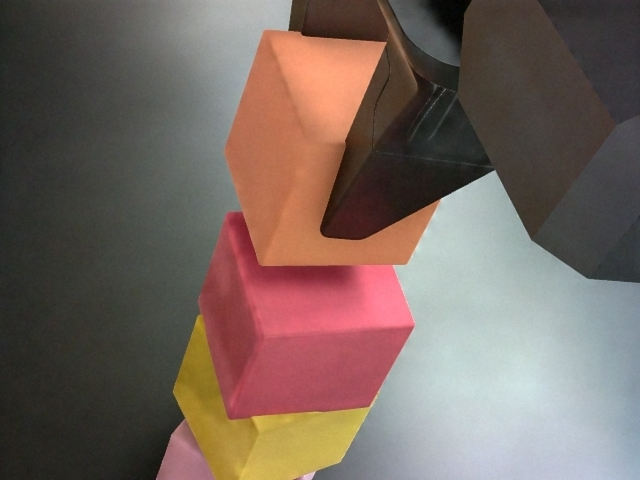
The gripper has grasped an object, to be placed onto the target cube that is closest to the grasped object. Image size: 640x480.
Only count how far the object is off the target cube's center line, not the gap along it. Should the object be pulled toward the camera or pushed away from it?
pulled
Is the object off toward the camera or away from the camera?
away from the camera
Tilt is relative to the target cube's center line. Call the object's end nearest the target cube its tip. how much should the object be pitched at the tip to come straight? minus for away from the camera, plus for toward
-4°
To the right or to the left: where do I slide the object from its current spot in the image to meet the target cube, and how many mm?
To the right, 6.5 mm
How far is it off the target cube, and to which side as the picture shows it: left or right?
6.5 mm to the left
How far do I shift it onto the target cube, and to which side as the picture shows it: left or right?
6.5 mm to the right
